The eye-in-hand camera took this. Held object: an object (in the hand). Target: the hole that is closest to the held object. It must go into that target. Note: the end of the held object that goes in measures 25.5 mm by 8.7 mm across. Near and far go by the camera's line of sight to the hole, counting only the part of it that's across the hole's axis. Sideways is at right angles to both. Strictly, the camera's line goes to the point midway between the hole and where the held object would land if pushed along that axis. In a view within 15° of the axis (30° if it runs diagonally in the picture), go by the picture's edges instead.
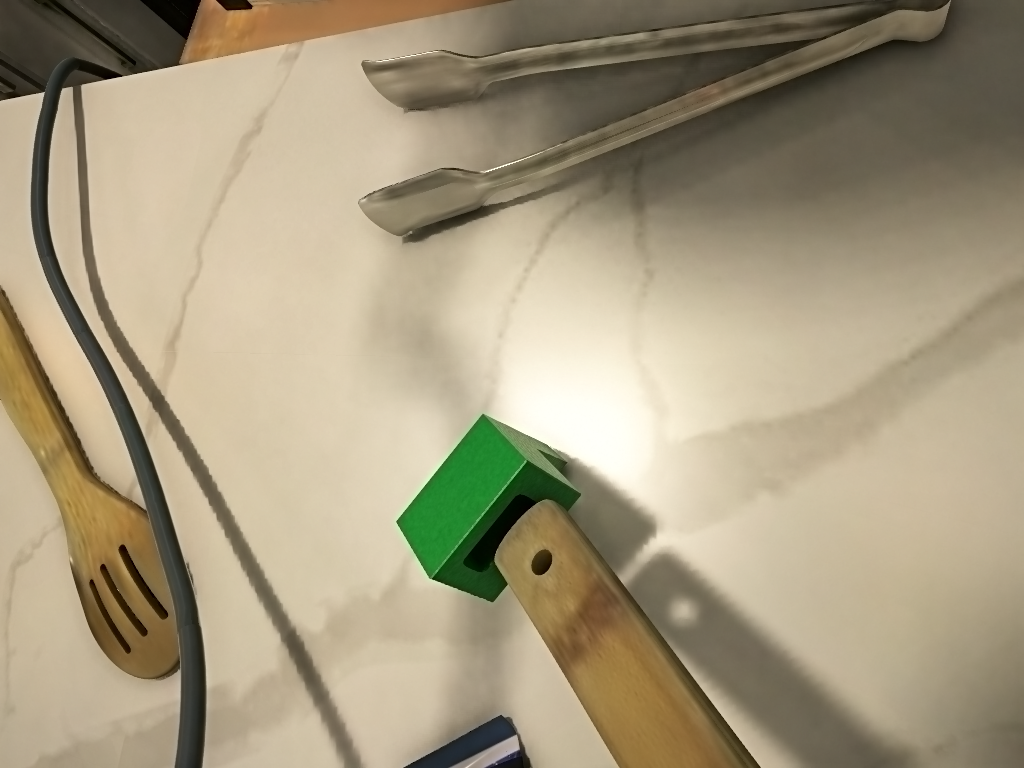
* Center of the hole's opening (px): (501, 533)
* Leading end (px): (522, 527)
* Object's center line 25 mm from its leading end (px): (560, 582)
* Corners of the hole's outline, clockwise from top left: (519, 491), (540, 504), (483, 574), (460, 564)
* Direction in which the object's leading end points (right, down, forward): [-0.39, -0.41, 0.82]
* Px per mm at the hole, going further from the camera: 2.2
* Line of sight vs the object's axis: 44.4°
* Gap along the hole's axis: 2.6 mm
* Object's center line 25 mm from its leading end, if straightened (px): (568, 582)
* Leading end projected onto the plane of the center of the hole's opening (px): (518, 522)
